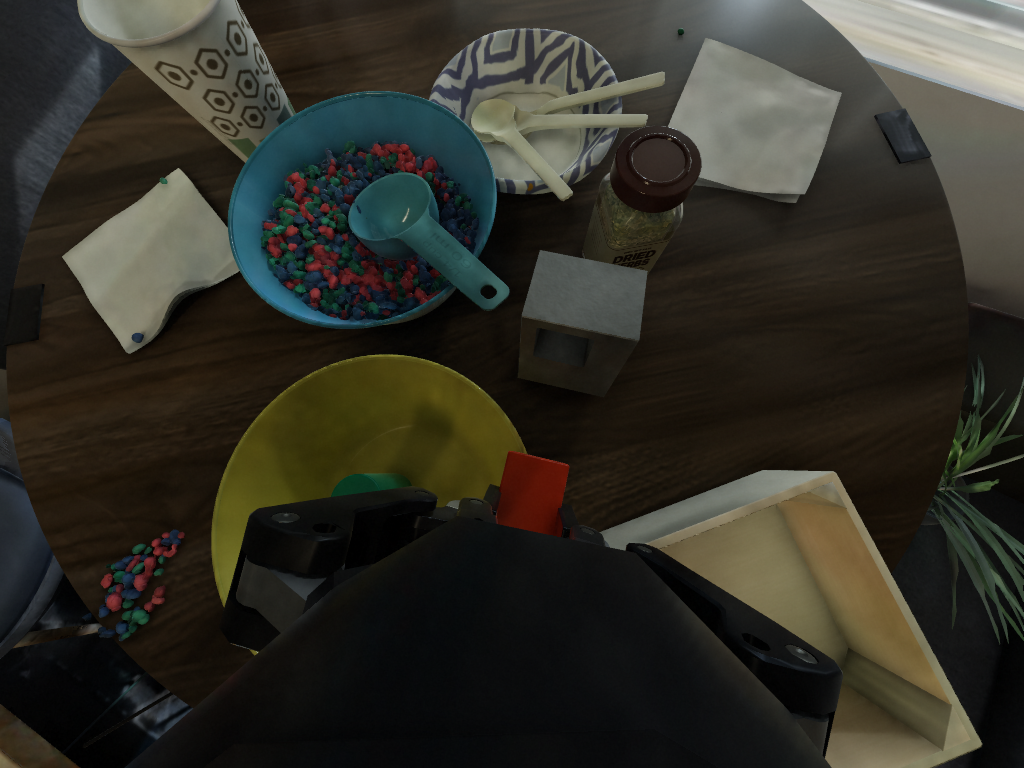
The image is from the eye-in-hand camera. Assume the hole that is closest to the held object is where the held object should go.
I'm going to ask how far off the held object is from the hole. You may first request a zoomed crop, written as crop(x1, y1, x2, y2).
crop(400, 280, 690, 570)
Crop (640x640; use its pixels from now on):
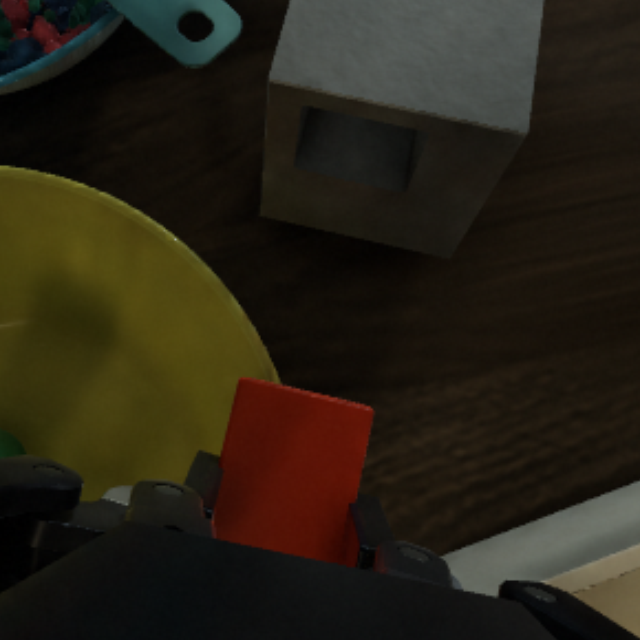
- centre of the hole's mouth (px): (356, 151)
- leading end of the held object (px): (304, 390)
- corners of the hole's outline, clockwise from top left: (301, 104), (430, 132), (405, 193), (293, 168)
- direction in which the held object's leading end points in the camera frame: [0.23, -0.96, 0.17]
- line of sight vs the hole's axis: 59°
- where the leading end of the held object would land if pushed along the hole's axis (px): (354, 160)
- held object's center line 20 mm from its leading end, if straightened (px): (284, 480)

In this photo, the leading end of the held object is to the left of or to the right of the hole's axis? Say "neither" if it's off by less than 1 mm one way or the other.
neither

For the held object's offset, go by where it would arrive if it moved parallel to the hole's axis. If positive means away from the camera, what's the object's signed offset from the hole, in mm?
+4.2 mm

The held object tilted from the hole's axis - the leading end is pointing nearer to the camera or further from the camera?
nearer
